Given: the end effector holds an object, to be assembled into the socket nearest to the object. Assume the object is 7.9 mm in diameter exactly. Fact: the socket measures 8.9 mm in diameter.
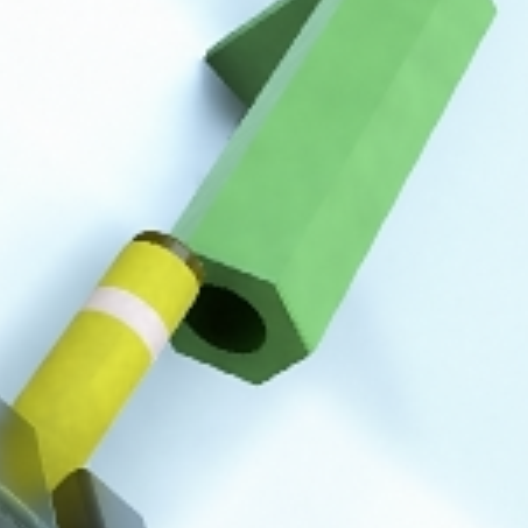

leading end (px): [169, 257]
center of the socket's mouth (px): [222, 319]
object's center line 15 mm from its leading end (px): [86, 379]
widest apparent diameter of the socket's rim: 96 px
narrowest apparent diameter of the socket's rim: 57 px
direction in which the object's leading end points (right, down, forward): [0.53, -0.66, 0.53]
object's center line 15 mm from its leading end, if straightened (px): [94, 375]
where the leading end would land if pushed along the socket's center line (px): [180, 240]
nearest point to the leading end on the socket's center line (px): [212, 336]

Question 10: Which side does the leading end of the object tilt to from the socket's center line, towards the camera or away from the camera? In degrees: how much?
5.1° towards

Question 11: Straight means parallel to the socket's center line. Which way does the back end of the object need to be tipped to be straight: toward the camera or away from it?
The back end needs to be tipped toward the camera.

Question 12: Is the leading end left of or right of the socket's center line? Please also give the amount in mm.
7 mm left

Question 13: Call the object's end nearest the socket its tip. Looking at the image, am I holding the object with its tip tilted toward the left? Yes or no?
No

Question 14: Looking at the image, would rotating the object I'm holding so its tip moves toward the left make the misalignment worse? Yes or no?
No

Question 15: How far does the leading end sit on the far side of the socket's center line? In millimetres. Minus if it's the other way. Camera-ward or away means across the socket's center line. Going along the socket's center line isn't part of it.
-7

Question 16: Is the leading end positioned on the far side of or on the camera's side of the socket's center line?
camera's side
